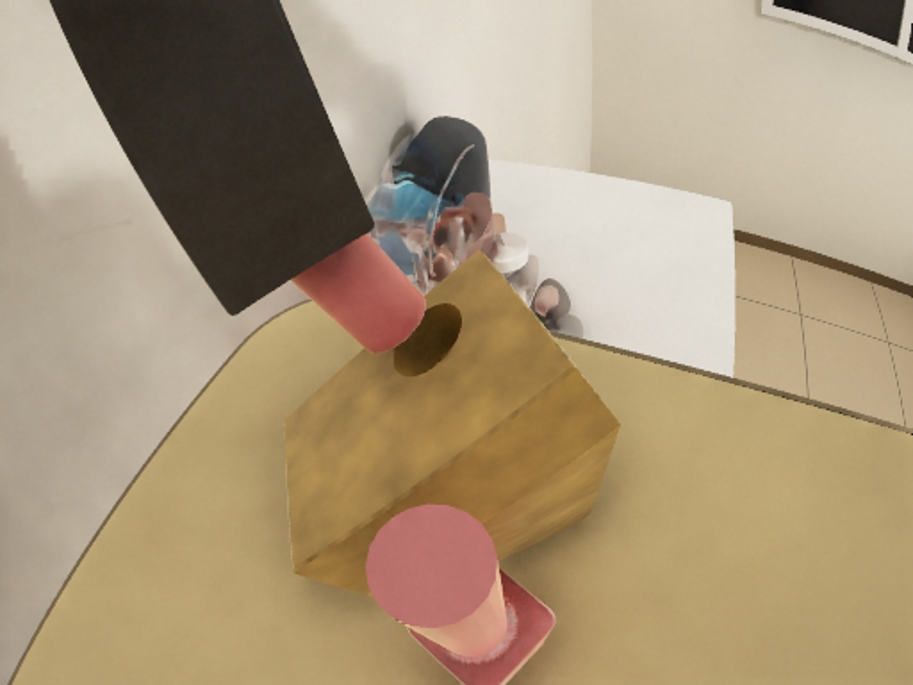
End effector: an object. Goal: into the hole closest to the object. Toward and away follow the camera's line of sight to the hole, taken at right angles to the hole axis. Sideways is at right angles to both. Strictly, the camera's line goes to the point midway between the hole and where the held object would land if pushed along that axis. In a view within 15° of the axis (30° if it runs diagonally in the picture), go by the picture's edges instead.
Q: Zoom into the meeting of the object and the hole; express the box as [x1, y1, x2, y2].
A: [280, 220, 500, 440]
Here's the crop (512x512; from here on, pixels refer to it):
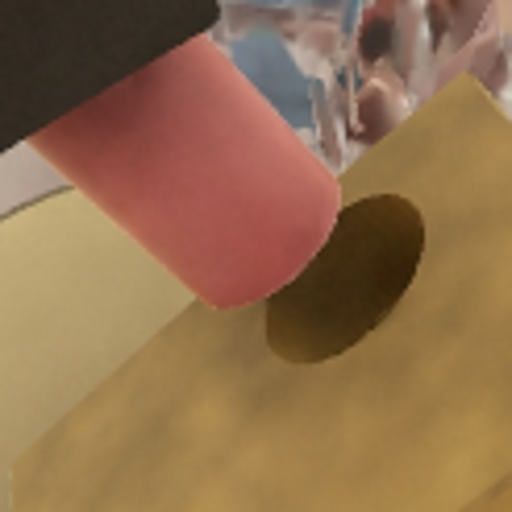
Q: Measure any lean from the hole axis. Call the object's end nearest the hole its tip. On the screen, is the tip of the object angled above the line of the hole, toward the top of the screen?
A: No
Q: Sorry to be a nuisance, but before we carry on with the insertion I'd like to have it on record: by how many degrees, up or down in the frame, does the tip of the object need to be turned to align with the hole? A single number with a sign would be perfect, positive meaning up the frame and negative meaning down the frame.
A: +4°
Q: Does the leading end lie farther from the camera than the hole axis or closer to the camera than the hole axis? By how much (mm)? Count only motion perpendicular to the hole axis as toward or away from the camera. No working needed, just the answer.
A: 0.0 mm
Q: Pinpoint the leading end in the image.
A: (274, 244)
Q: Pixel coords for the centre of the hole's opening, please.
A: (341, 276)
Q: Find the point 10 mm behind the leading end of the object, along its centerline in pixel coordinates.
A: (200, 167)
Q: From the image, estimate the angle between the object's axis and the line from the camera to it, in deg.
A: 58
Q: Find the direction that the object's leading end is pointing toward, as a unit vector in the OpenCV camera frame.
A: [0.52, 0.59, 0.62]
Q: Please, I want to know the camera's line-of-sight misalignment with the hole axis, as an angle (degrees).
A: 56
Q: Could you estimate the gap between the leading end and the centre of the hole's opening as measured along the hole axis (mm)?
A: 7.2
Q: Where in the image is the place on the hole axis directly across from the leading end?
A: (288, 229)
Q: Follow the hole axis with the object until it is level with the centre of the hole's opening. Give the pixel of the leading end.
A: (328, 290)
